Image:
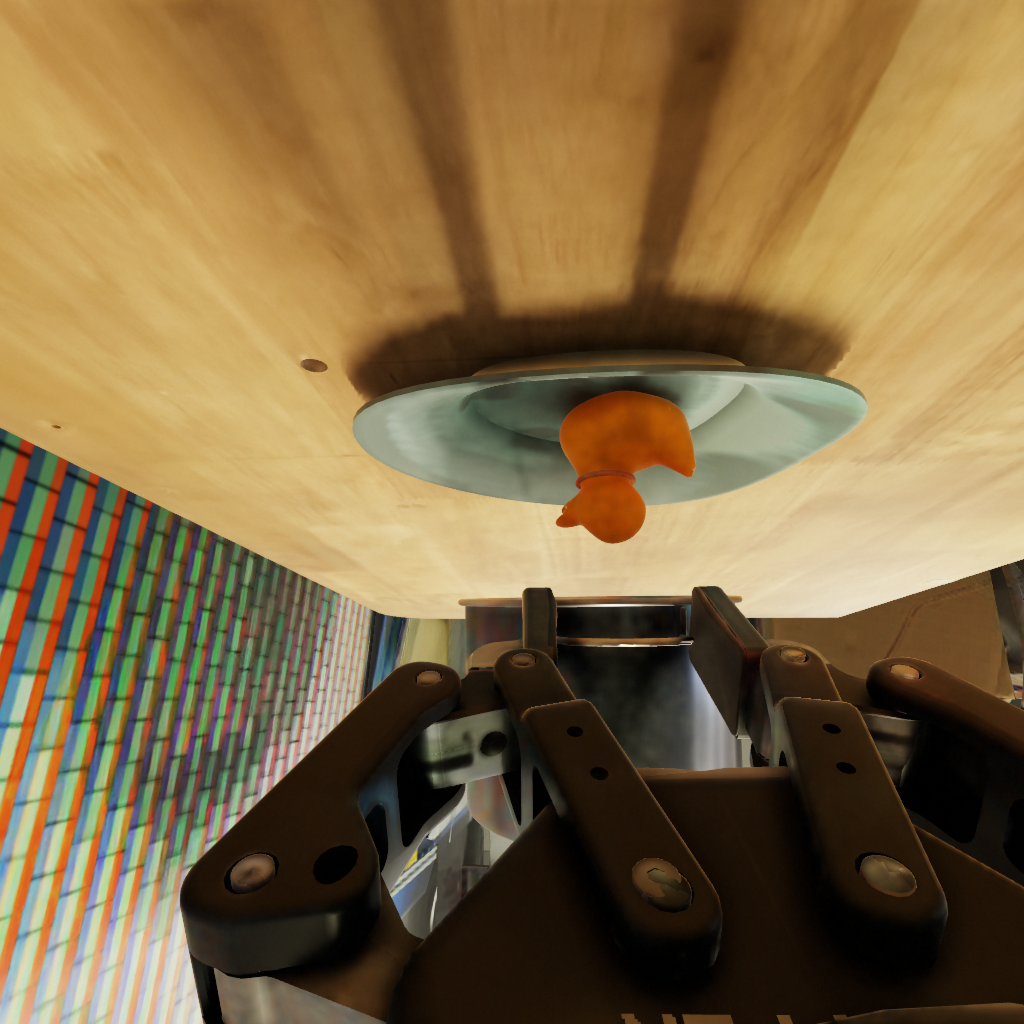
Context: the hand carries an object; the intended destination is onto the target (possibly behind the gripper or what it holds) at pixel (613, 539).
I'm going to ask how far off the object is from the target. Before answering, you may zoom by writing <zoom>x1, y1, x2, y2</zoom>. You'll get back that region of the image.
<zoom>390, 300, 890, 800</zoom>
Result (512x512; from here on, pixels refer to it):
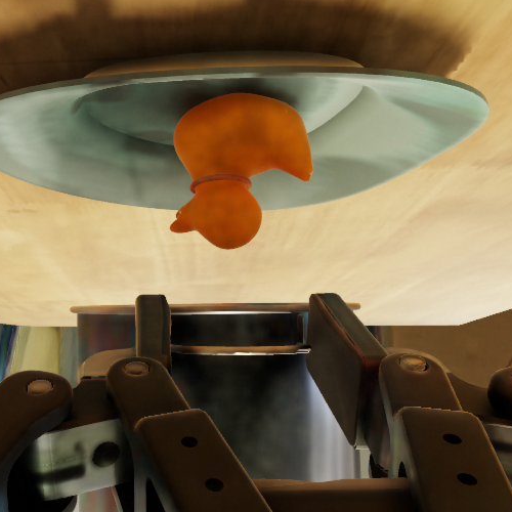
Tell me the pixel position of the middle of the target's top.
(229, 244)
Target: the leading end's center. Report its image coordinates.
(210, 303)
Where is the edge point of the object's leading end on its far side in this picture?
(212, 303)
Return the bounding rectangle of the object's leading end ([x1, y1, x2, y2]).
[69, 301, 360, 306]
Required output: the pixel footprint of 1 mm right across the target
2.9
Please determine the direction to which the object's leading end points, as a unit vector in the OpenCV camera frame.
[-0.01, -0.99, 0.13]
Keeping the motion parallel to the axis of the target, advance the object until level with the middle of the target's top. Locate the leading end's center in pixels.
(209, 245)
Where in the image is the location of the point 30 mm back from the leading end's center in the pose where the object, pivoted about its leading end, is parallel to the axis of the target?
(213, 395)
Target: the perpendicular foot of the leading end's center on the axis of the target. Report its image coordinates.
(231, 303)
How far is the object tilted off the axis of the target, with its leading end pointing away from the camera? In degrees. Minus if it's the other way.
-9.6
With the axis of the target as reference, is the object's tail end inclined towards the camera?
no
